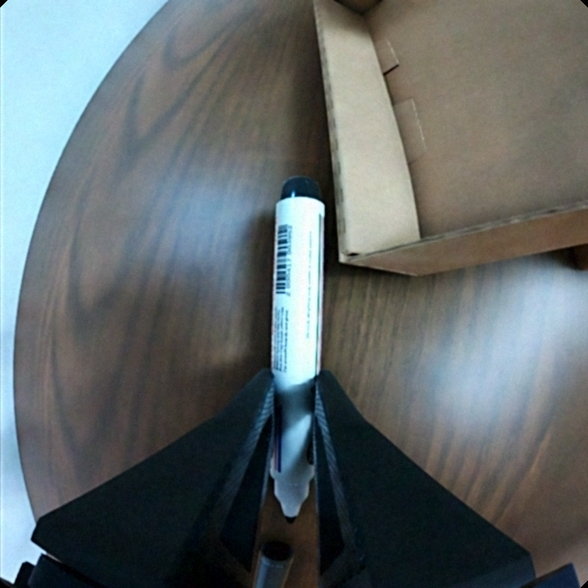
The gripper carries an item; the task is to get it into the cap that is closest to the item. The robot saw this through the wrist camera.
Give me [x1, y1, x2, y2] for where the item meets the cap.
[210, 450, 340, 580]
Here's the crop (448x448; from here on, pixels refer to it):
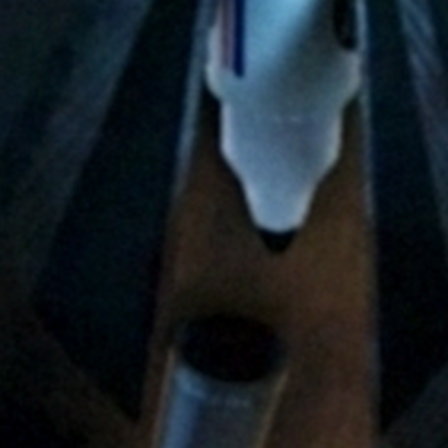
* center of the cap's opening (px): (231, 347)
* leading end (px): (277, 251)
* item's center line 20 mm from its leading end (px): (281, 130)
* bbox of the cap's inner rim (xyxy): [180, 316, 283, 381]
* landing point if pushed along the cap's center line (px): (247, 365)

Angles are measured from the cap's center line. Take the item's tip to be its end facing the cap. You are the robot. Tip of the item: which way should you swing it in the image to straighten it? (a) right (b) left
b

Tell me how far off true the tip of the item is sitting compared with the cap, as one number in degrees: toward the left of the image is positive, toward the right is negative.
-8°

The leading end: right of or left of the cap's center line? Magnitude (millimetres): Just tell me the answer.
2.5 mm right

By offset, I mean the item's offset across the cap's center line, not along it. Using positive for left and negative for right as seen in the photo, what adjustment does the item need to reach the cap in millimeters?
+2.5 mm

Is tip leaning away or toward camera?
away

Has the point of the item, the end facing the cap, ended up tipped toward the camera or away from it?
Away from it

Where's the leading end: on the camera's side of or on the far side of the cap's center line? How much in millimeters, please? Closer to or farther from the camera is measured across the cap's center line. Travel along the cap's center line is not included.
2.8 mm to the camera's side
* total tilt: 10°
